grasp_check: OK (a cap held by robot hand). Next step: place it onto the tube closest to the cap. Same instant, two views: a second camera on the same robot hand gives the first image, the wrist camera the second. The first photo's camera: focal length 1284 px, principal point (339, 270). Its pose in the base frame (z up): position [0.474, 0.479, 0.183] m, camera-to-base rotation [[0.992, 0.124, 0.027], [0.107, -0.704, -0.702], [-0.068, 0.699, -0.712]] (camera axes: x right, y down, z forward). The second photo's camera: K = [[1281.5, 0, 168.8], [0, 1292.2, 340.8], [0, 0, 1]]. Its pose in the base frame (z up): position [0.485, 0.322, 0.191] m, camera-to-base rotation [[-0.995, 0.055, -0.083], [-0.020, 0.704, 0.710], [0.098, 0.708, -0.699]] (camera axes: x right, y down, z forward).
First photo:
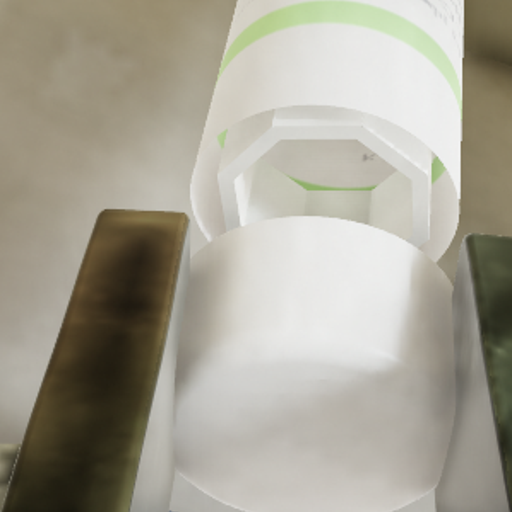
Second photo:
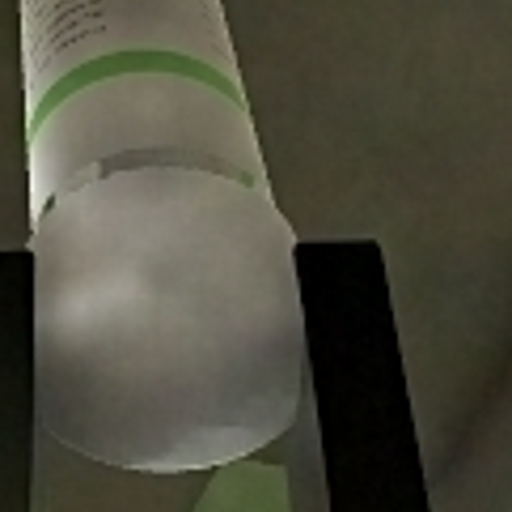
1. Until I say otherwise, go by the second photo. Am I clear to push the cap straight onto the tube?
Not yet. Shift the cap 4 mm farther from the camera. Then push it straight on.
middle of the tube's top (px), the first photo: (324, 207)
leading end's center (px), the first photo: (316, 316)
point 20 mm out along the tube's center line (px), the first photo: (304, 378)
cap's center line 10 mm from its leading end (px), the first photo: (310, 406)
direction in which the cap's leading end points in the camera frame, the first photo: [0.04, -0.70, 0.71]
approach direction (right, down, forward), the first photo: [0.07, -0.70, 0.71]
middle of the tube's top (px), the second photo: (157, 242)
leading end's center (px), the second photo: (161, 272)
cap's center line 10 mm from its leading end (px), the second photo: (169, 354)
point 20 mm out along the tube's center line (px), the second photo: (178, 396)
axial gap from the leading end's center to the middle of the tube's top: 9 mm
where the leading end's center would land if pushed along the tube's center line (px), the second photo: (152, 206)
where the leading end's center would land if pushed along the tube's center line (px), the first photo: (324, 244)
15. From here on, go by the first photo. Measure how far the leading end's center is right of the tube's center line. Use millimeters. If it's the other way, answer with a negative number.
0
